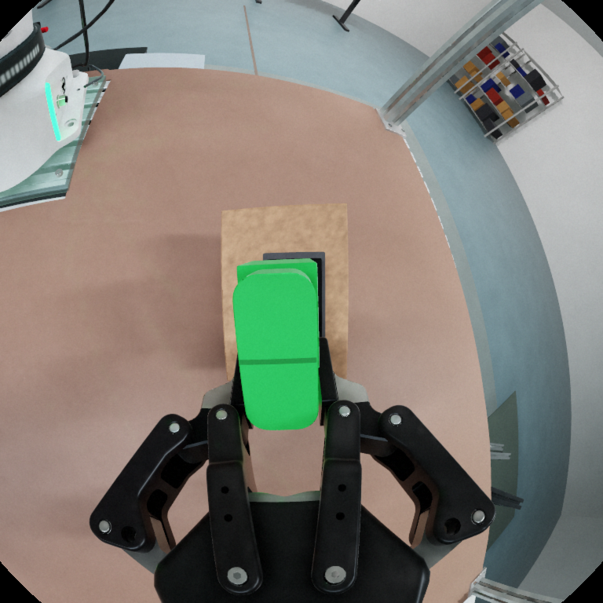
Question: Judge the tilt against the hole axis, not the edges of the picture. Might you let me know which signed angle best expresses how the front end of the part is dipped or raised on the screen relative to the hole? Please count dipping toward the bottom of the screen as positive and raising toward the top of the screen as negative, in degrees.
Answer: -6°
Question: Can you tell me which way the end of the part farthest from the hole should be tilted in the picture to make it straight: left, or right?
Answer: Left
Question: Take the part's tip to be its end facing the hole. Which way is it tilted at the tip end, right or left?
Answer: left
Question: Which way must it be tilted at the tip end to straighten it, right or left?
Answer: right
